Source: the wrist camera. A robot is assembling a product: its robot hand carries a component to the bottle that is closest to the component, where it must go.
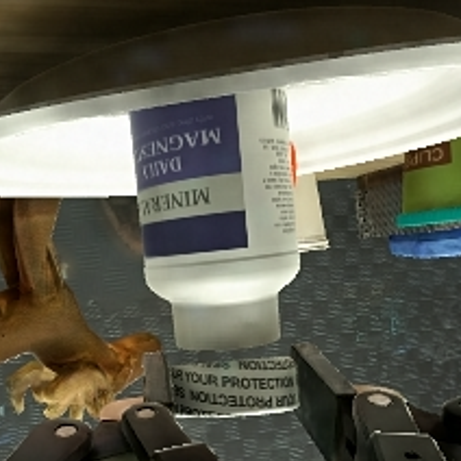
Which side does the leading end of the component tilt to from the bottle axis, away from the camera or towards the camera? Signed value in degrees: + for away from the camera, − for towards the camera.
+13
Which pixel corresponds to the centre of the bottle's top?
[227, 340]
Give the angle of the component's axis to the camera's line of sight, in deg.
89 degrees
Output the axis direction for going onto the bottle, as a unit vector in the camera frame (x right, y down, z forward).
[-0.11, -0.99, -0.12]
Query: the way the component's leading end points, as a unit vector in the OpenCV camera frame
[-0.08, -0.99, 0.11]
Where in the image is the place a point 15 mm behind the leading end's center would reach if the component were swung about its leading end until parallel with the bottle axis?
[233, 408]
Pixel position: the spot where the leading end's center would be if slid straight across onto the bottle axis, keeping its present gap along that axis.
[229, 361]
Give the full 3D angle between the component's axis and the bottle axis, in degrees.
13 degrees
